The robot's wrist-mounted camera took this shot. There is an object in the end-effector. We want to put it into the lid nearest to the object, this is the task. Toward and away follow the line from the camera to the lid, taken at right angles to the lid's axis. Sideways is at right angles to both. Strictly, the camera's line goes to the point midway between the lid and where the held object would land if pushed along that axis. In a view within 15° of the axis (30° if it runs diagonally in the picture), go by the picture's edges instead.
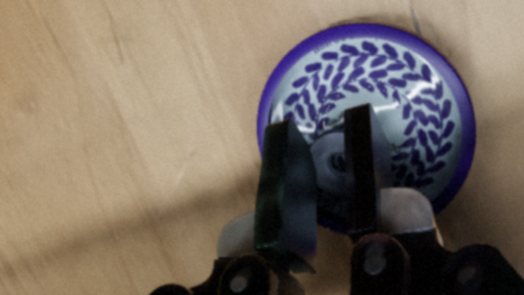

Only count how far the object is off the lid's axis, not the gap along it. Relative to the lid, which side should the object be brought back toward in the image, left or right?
Right
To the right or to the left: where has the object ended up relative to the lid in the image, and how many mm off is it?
To the left, 1.5 mm
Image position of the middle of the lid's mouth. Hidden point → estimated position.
(361, 136)
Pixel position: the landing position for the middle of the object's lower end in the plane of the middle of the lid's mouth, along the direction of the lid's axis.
(344, 157)
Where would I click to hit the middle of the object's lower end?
(342, 161)
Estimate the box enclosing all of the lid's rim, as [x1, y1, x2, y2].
[268, 37, 462, 226]
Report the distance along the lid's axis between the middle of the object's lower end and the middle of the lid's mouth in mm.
4.4 mm
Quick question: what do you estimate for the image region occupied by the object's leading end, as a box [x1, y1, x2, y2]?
[308, 128, 377, 193]
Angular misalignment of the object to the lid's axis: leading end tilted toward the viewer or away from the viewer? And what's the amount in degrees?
toward, 4°
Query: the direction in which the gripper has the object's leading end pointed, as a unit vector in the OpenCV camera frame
[0.20, -0.33, 0.92]
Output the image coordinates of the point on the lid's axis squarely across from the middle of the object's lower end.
(359, 140)
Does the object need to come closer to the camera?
Yes.
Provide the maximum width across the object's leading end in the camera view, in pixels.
70 px
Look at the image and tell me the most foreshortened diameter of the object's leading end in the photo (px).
63 px
